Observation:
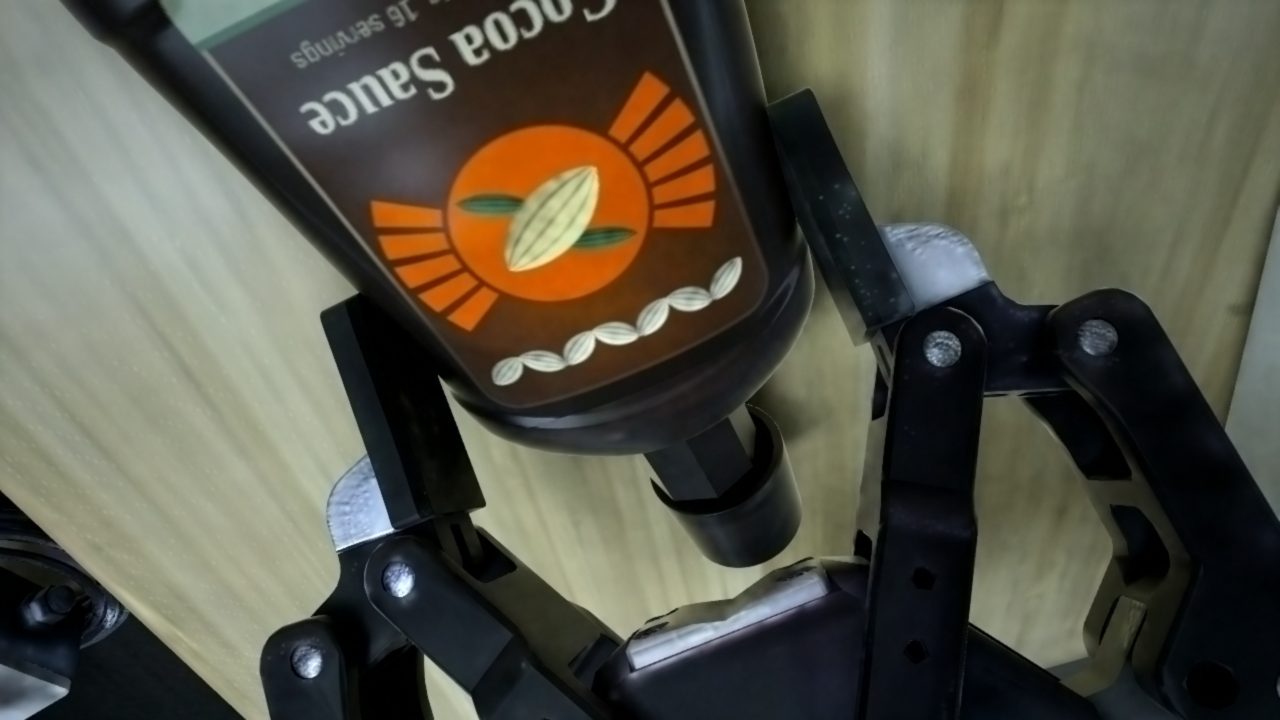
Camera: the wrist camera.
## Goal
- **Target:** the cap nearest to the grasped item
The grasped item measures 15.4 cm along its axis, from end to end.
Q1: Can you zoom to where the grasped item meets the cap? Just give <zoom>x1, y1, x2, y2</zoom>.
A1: <zoom>440, 20, 1010, 590</zoom>
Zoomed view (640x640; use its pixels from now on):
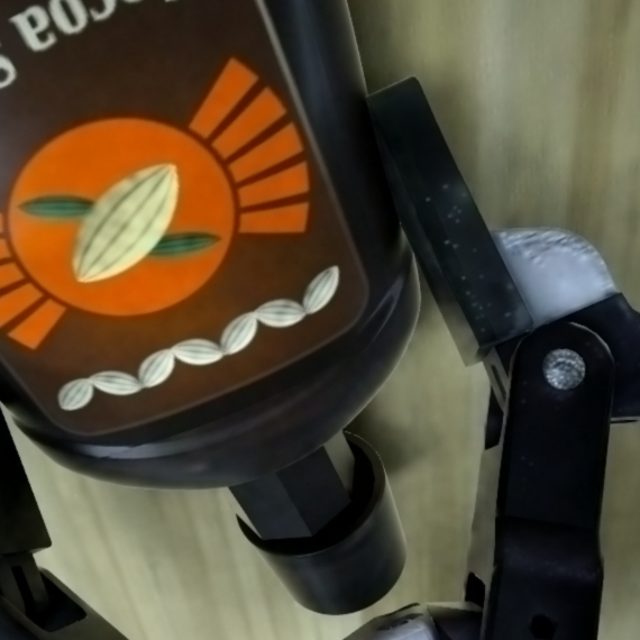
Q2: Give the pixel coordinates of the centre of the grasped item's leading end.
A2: [293, 484]
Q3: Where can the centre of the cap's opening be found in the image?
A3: [307, 488]
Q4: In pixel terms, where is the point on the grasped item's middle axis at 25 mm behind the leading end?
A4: [249, 407]
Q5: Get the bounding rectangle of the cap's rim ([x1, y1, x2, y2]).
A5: [244, 435, 374, 546]
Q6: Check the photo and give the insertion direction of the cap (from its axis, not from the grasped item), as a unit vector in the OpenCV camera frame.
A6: [0.36, 0.67, 0.65]
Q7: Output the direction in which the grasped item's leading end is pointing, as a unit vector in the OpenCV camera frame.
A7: [0.37, 0.63, 0.68]
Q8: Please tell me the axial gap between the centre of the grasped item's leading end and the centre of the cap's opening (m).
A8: 0.0032 m
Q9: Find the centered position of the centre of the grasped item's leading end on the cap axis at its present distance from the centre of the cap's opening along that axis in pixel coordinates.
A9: [302, 478]
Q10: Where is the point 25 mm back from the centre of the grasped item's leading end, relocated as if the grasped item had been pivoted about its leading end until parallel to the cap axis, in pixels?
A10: [250, 402]
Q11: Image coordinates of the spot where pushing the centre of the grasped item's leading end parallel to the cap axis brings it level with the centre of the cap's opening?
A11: [299, 494]
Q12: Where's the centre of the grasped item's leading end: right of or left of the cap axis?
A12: Left
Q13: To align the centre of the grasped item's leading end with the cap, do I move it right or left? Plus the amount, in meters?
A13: Right, 0.0021 m
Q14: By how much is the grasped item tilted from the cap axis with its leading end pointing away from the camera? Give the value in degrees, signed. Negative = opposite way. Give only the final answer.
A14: 2.4
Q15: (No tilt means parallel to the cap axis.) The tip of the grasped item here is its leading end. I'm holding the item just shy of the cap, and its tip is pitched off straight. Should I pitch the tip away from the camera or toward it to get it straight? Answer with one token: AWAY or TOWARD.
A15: TOWARD
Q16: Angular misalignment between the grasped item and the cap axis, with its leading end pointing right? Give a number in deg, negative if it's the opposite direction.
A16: 1.3
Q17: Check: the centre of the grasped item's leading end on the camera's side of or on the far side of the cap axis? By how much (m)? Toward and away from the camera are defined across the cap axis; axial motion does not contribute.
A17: Camera's side, 0.0004 m
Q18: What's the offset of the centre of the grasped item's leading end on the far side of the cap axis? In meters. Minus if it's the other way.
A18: -0.0004
